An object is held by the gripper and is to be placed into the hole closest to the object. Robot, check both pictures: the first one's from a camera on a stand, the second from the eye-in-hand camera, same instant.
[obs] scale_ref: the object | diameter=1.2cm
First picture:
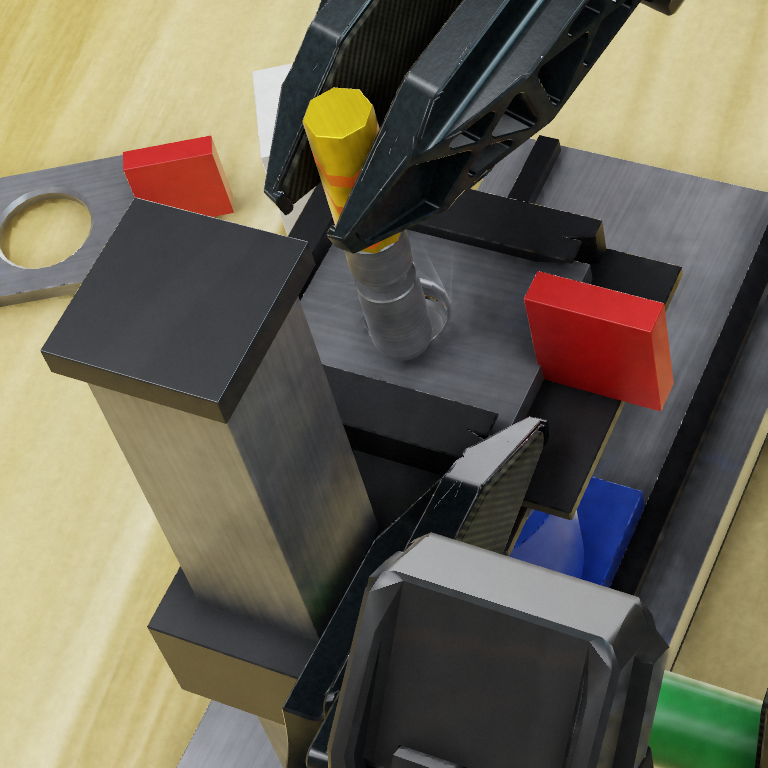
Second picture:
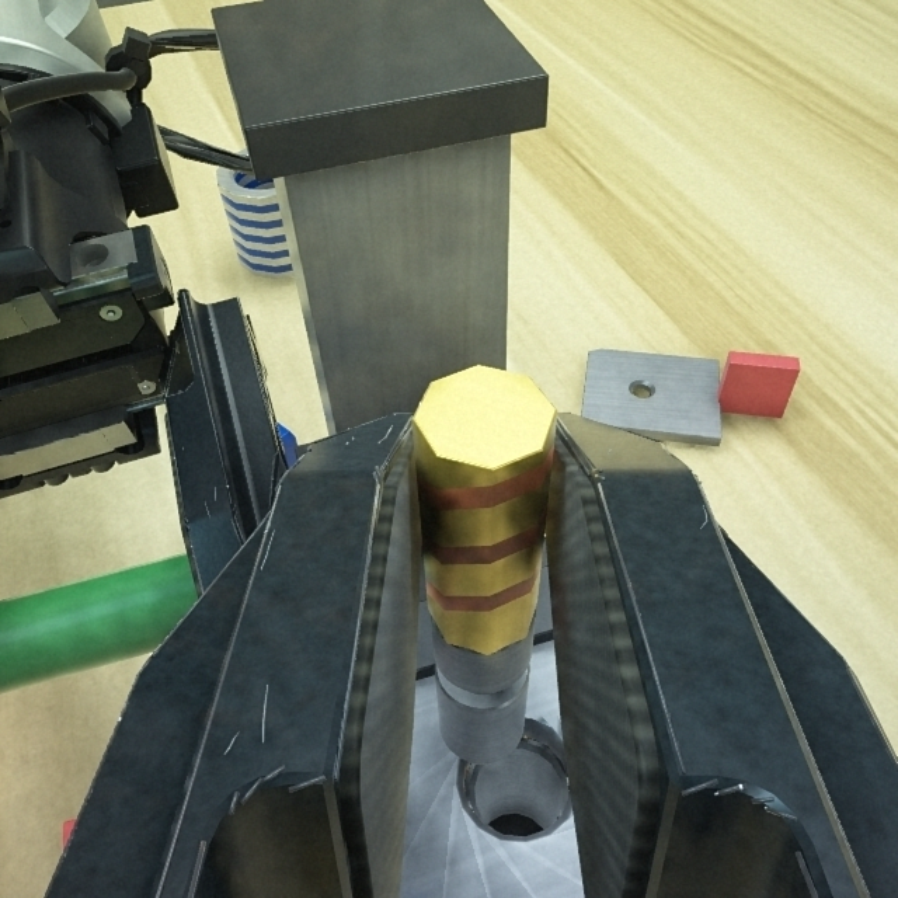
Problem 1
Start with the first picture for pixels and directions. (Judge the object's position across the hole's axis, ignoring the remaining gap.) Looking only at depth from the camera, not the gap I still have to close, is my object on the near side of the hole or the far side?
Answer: It's on the near side.
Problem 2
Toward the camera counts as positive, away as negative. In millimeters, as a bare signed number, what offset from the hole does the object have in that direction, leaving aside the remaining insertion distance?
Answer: 7.5
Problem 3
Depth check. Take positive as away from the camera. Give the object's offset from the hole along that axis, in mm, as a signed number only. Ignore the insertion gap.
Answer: -7.5
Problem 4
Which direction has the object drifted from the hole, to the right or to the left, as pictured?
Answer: It has drifted to the left.
